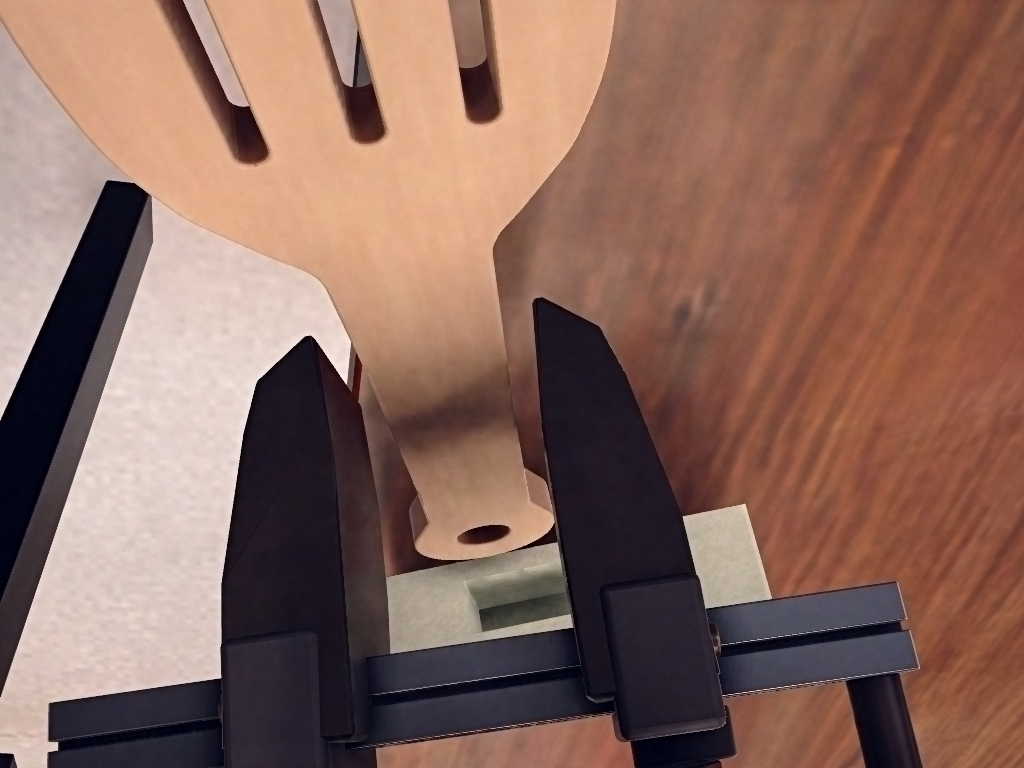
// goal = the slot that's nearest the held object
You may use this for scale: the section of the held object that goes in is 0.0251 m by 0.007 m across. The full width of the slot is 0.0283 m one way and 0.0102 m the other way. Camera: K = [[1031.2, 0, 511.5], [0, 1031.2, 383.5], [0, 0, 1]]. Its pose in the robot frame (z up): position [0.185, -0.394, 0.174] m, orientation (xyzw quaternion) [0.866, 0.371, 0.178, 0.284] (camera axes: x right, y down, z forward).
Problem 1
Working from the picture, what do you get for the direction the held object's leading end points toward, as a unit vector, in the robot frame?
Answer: [0.75, -0.52, -0.41]

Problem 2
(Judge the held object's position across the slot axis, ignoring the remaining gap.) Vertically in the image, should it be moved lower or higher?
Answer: Lower

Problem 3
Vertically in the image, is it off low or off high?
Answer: High

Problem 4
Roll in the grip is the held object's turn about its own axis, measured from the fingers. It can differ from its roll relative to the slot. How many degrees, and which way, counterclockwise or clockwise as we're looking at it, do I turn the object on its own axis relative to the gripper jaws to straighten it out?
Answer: 4 degrees clockwise

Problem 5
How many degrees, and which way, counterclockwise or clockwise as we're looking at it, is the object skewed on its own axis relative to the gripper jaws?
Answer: 4 degrees counterclockwise

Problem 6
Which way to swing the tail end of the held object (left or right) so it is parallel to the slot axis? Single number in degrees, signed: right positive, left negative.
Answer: 1

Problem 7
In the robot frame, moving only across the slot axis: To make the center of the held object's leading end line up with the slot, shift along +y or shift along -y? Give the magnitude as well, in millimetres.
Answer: +y, 3.5 mm

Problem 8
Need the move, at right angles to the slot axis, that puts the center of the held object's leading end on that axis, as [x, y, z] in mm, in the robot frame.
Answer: [9.0, 3.5, 9.0]

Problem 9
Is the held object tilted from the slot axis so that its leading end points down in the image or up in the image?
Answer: down

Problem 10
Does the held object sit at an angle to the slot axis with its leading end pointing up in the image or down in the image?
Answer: down
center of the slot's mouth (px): [539, 592]
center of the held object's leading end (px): [488, 538]
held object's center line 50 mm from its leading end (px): [457, 431]
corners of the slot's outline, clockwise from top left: [462, 581], [606, 551], [618, 604], [471, 634]
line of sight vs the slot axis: 9 deg

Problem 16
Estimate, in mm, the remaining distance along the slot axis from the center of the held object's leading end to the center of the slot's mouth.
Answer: Can't tell exactly from nearly end-on: roughly 0 to 13 mm. A side view would settle it.
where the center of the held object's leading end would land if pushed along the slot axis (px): [490, 544]
